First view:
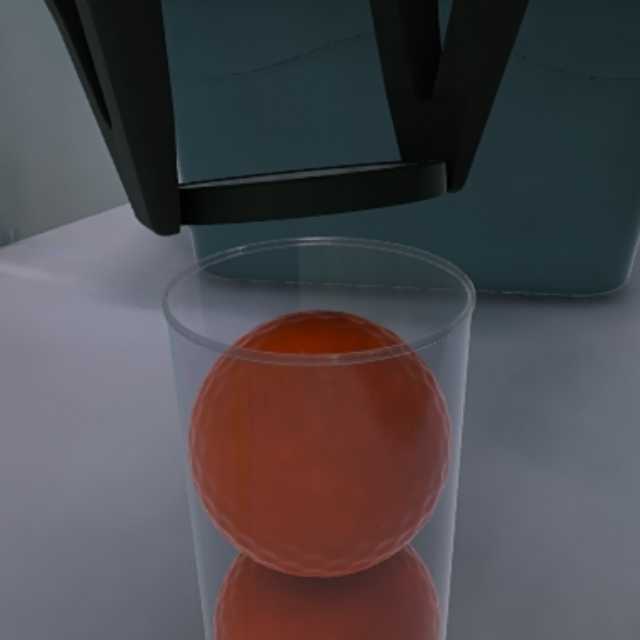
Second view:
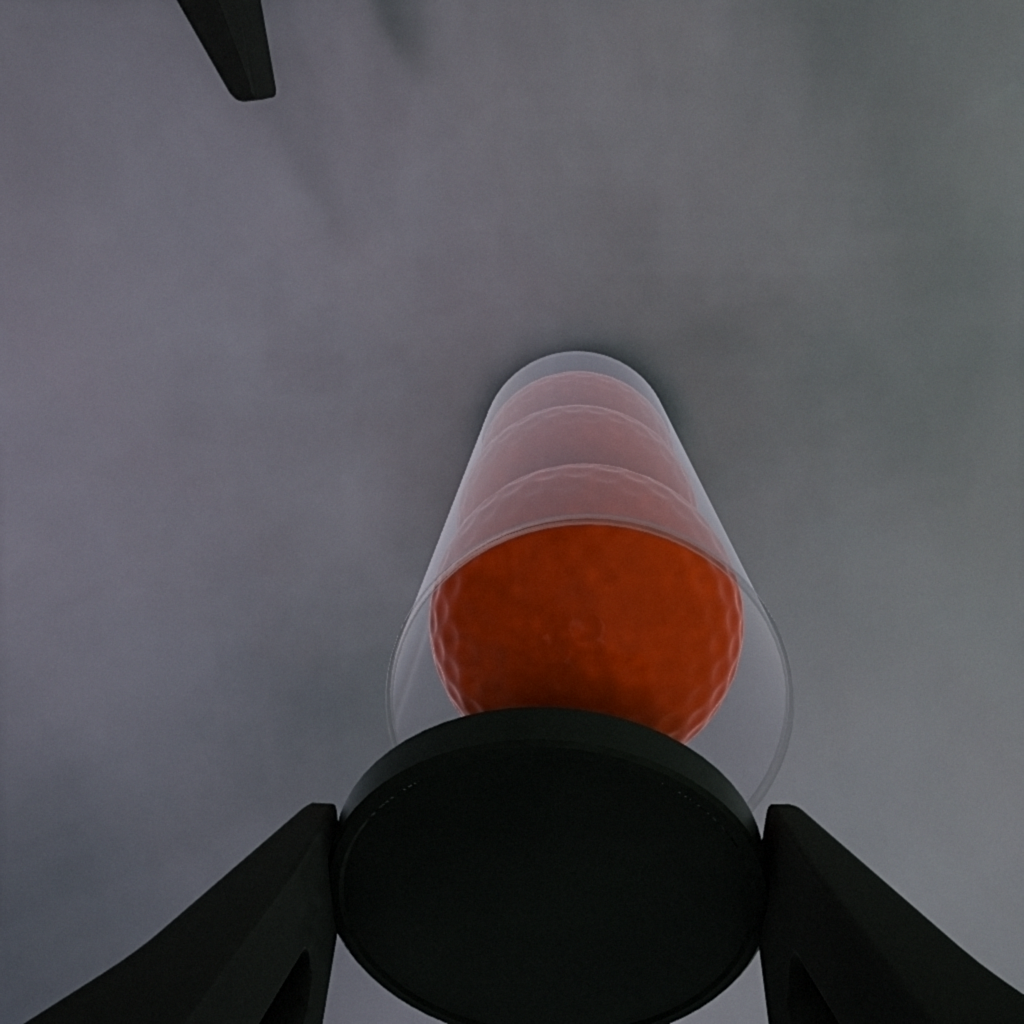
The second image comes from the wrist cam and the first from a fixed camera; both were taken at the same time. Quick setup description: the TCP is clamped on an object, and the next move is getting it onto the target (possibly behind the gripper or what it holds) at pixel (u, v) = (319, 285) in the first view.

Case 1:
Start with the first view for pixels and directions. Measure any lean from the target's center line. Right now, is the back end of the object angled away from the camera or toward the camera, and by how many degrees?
Away from the camera, 12 degrees
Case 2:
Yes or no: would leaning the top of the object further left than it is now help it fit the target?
no
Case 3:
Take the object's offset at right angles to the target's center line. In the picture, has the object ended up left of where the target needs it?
Yes
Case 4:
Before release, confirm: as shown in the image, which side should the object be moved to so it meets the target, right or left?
Right
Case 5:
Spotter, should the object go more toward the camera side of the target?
Yes
